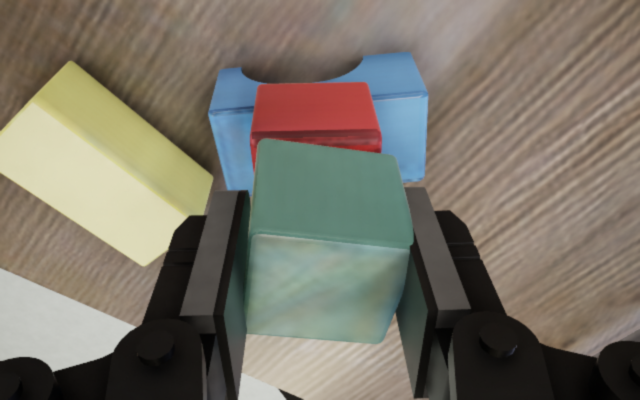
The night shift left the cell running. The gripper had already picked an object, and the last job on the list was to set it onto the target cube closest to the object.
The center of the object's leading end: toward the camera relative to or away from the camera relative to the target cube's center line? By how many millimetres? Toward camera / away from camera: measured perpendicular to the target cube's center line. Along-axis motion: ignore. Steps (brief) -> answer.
Leading end at [318, 196], target cube at [318, 192]
Gap along the axis ≈ 1.3 mm
Pushed straight on, it lands at [318, 193]
Its miss has a component of 1.0 px away from the camera
Scale that way ≈ 3.49 px/mm
Offset = 1.0 / 3.49 = 0.3 mm
So: Away, 0.3 mm
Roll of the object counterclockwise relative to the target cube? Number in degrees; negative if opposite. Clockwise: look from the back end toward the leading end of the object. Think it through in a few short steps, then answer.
Across its leading end, its midline runs from [252, 189] to [382, 204]
Matched to the target cube, that would run from [252, 198] to [384, 195]
So it's rolled about 11° clockwise
So: -11
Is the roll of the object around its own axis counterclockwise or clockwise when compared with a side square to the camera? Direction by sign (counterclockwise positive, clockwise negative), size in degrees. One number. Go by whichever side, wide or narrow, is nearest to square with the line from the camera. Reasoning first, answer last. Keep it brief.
Across its leading end, its midline runs from [252, 189] to [382, 204]
Square to the camera, that would run from [252, 199] to [384, 194]
So it's rolled about 12° clockwise
So: -12
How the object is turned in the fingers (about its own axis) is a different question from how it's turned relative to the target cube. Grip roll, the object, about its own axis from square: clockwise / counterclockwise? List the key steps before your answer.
Across its leading end, its midline runs from [252, 189] to [382, 204]
Square in the fingers, that would run from [252, 198] to [384, 195]
So it's rolled about 10° clockwise
So: Clockwise
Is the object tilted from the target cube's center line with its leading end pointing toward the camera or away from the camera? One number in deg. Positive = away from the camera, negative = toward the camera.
-4
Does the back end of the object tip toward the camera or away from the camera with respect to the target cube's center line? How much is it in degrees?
Away, 4°
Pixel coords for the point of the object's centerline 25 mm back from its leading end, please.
[322, 279]
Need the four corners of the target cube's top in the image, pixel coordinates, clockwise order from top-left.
[248, 141], [385, 137], [378, 237], [259, 240]
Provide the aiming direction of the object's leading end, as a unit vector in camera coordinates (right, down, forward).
[-0.03, -0.64, 0.77]
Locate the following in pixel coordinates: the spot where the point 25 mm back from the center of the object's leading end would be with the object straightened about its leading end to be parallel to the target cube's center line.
[321, 273]
